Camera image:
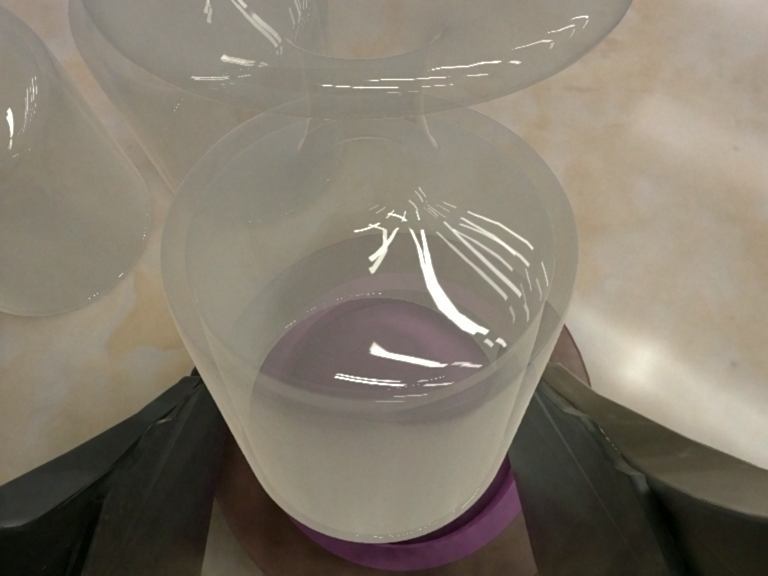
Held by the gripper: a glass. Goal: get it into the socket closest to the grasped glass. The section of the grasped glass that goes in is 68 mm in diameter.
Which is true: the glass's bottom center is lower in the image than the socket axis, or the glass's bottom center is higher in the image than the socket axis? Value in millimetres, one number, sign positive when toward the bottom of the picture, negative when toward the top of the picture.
-0.2

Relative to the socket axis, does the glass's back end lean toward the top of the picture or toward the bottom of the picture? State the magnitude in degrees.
16 deg up

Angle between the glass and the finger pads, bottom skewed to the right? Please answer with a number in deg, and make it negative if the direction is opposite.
-1
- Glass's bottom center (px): [376, 402]
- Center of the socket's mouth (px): [400, 409]
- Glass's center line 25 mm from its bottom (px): [374, 353]
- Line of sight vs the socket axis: 9 deg
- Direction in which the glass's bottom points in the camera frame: [0.00, 0.59, 0.81]

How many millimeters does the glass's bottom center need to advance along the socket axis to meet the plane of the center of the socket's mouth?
Unclear when looking along the axis: about 0 to 16 mm. A side view would settle it.
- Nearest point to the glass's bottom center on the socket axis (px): [401, 402]
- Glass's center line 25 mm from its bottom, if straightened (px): [375, 382]
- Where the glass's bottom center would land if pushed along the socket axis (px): [376, 408]
